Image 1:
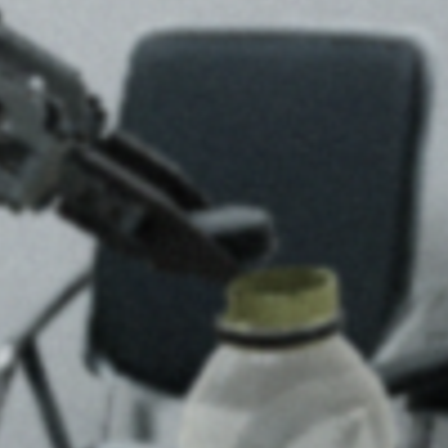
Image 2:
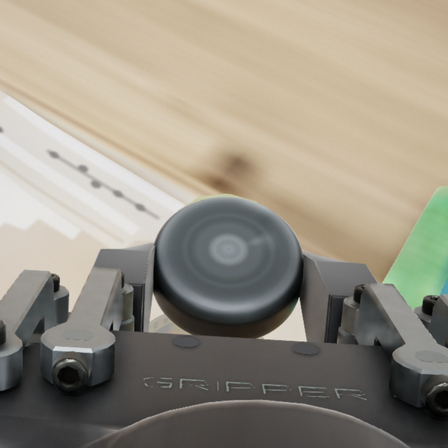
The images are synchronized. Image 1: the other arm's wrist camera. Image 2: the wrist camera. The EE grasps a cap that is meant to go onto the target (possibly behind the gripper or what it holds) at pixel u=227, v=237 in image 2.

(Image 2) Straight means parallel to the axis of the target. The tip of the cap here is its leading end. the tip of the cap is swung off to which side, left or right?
right
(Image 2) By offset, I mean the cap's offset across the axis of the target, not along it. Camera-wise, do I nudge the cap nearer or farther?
farther
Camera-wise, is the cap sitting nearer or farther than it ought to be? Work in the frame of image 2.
nearer
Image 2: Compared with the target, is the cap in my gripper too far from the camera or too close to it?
It's too close to the camera.
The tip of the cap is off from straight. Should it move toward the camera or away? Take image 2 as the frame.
toward
